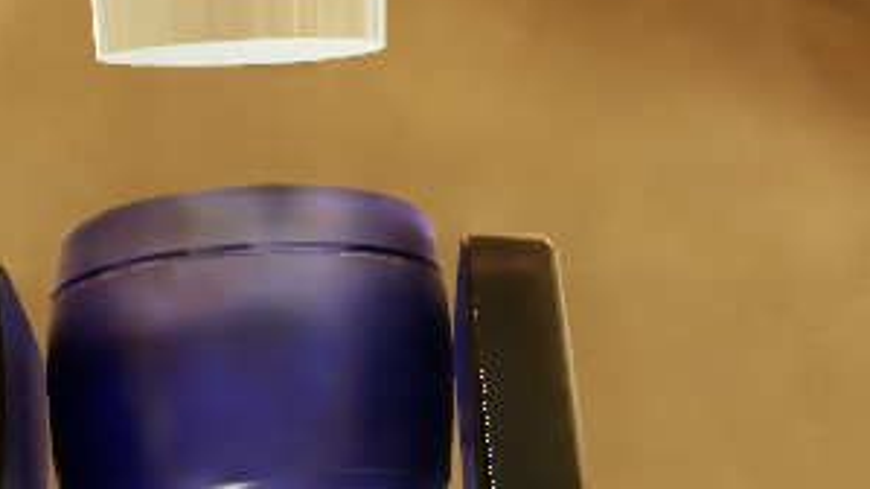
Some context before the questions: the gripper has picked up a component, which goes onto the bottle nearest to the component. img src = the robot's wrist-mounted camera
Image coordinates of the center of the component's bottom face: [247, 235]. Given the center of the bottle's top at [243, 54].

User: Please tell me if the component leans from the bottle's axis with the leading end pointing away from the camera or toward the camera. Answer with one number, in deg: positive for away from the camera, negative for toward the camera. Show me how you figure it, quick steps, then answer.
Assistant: If it were straight, the component would be seen about 91° from end-on
It's seen about 75° from end-on
Its rear end leans 91 - 75 = 16° toward the camera, so its leading end points away from the camera
Final answer: 16
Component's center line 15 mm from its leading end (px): [255, 428]
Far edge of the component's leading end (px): [249, 279]
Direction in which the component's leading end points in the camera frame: [-0.09, -0.92, 0.39]
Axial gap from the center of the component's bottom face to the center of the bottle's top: 14.3 mm
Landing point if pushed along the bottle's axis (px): [239, 56]
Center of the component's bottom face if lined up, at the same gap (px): [251, 236]
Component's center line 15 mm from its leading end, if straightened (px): [256, 429]
